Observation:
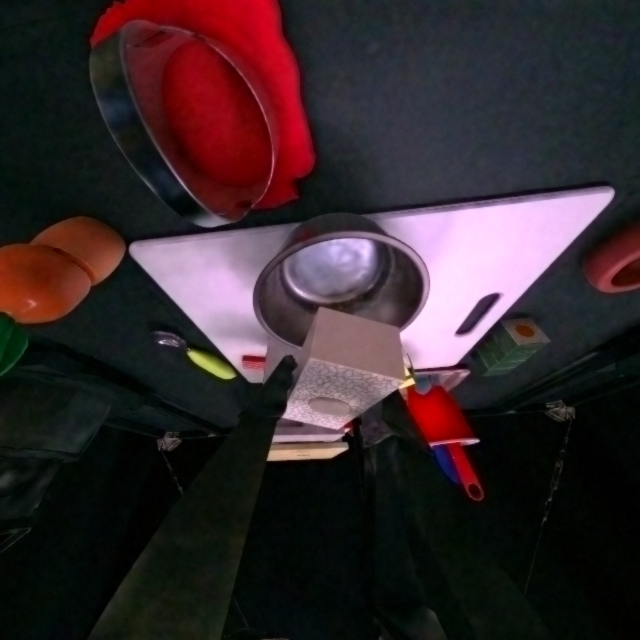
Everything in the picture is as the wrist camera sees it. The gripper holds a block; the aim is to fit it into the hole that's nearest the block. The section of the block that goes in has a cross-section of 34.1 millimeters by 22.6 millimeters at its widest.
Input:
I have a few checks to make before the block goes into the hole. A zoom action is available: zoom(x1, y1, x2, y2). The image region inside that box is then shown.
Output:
zoom(210, 280, 430, 500)
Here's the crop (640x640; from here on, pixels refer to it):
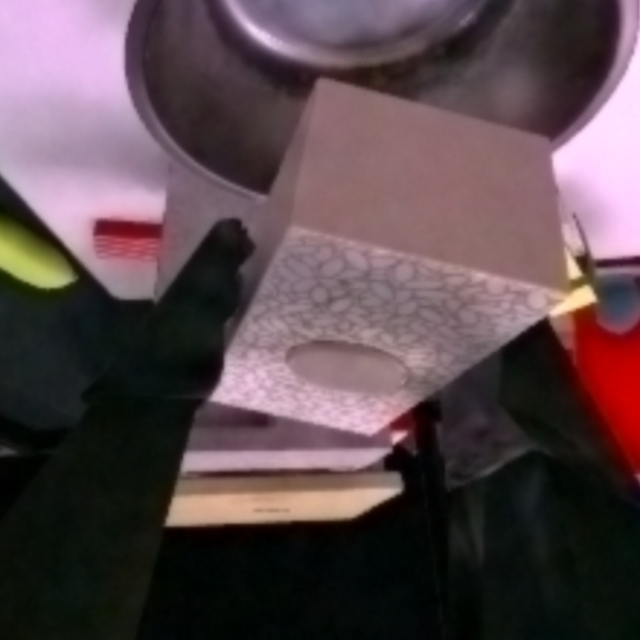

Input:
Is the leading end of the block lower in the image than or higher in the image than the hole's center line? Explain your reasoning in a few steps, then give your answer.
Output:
Leading end at (297, 359), hole at (225, 388)
Gap along the axis ≈ 90.3 mm
Pushed straight in, it lands at (239, 447)
Its miss has a component of 58.1 px toward the bottom of the picture
Scale that way ≈ 3.35 px/mm
Offset = 58.1 / 3.35 = 17.3 mm
Answer: lower

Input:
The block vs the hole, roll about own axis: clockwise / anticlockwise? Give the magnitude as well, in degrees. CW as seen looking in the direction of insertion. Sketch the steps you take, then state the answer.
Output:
Across its leading end, its midline runs from (216, 340) to (376, 377)
Matched to the hole, that would run from (214, 357) to (375, 360)
So it's rolled about 11° clockwise
Answer: 11° clockwise

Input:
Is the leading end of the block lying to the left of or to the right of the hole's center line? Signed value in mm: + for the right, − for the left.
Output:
6.4

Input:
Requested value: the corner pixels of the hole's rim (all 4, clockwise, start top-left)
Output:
(175, 351), (276, 353), (276, 426), (168, 427)

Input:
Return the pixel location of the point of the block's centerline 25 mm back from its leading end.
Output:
(326, 314)

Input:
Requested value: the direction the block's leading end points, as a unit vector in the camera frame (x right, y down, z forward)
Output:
[-0.23, 0.61, 0.75]

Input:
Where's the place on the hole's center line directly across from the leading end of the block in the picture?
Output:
(270, 276)
